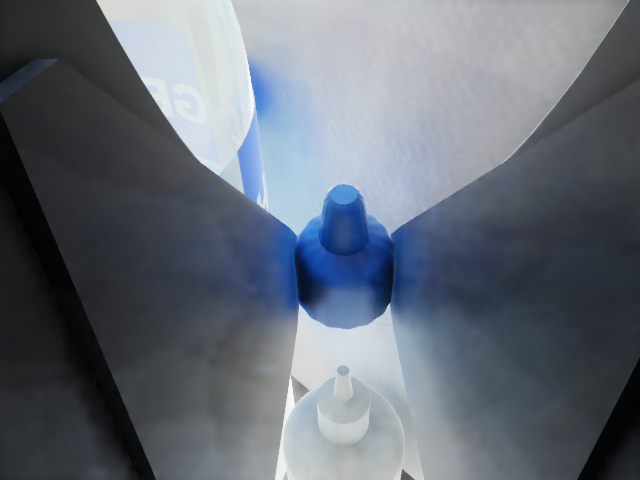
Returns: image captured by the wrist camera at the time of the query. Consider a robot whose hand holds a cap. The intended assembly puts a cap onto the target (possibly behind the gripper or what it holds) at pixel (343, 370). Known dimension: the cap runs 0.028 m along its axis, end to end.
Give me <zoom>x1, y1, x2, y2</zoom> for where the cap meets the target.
<zoom>190, 170, 480, 460</zoom>
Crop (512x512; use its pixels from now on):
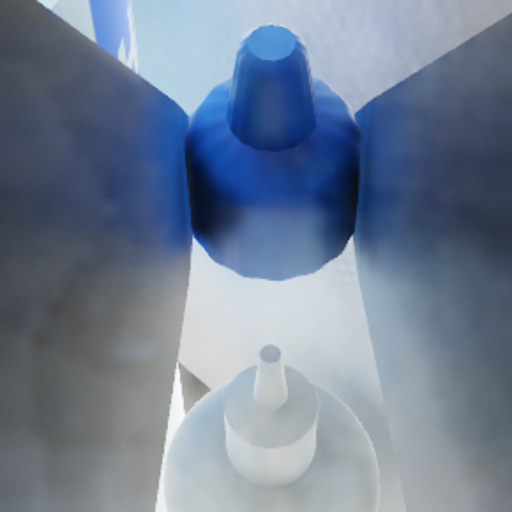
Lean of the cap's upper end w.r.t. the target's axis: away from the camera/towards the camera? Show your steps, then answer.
If it were straight, the cap would be seen about 41° from end-on
It's seen about 32° from end-on
Its upper end leans 41 - 32 = 9° towards the camera, so its bottom points away from the camera
So: towards
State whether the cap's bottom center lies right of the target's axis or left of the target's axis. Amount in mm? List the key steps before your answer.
Bottom at [273, 203], target at [270, 353]
Gap along the axis ≈ 31.9 mm
Pushed straight on, it lands at [273, 352]
Its miss has a component of 2.9 px right
Scale that way ≈ 7.18 px/mm
Offset = 2.9 / 7.18 = 0.4 mm
So: 0.4 mm right
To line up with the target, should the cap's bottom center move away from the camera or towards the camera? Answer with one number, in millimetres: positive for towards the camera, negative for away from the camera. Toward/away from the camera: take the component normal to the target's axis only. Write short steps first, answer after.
Bottom at [273, 203], target at [270, 353]
Gap along the axis ≈ 31.9 mm
Pushed straight on, it lands at [273, 352]
Its miss has a component of 1.5 px away from the camera
Scale that way ≈ 6.29 px/mm
Offset = 1.5 / 6.29 = 0.2 mm
So: 0.2
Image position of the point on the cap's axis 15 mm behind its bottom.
[272, 126]
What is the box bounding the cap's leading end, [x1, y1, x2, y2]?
[186, 133, 360, 281]
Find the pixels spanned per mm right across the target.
7.2
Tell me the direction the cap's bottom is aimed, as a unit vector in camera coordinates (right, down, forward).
[0.04, 0.60, 0.80]
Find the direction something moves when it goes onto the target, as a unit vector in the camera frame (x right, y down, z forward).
[0.03, 0.71, 0.70]
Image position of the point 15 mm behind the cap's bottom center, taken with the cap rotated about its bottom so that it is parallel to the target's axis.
[272, 109]
